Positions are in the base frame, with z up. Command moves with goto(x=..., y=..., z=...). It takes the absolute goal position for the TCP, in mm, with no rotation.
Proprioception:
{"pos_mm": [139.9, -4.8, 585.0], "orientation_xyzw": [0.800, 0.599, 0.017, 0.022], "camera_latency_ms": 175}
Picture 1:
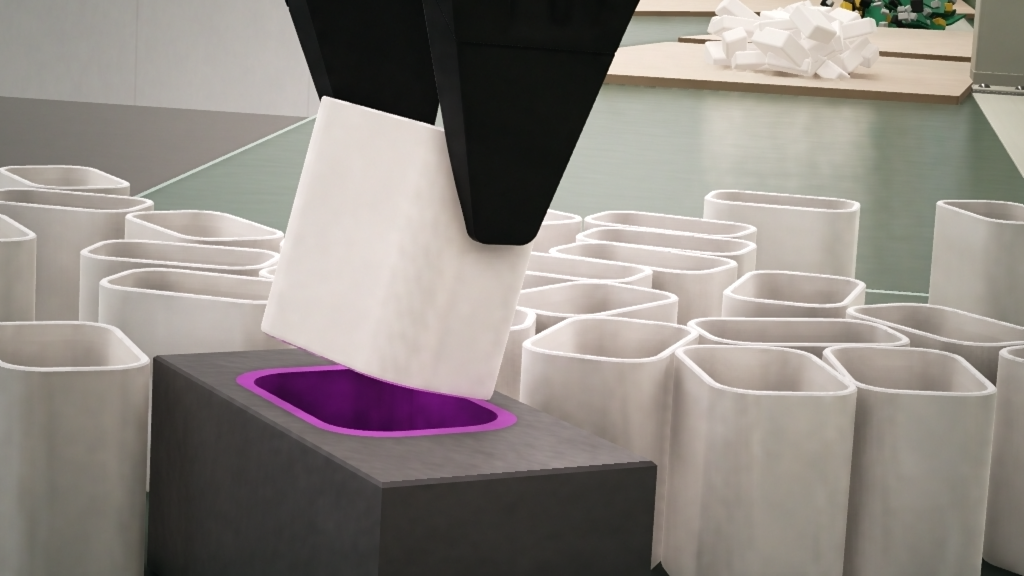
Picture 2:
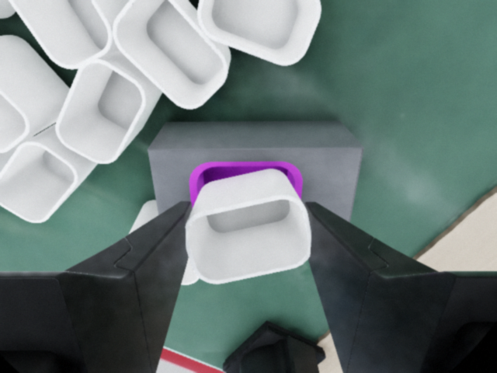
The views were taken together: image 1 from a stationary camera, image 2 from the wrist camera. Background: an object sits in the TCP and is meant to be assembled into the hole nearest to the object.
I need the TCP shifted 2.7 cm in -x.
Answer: goto(x=112.9, y=-4.8, z=585.0)

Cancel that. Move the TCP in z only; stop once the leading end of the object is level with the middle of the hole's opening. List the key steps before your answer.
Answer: Now at [139.9, -4.8, 585.0]
Move by [0.0, 0.0, -5.7]
x: 139.9 + 0.0 = 139.9
y: -4.8 + 0.0 = -4.8
z: 585.0 - 5.7 = 579.3
So: goto(x=139.9, y=-4.8, z=579.3)
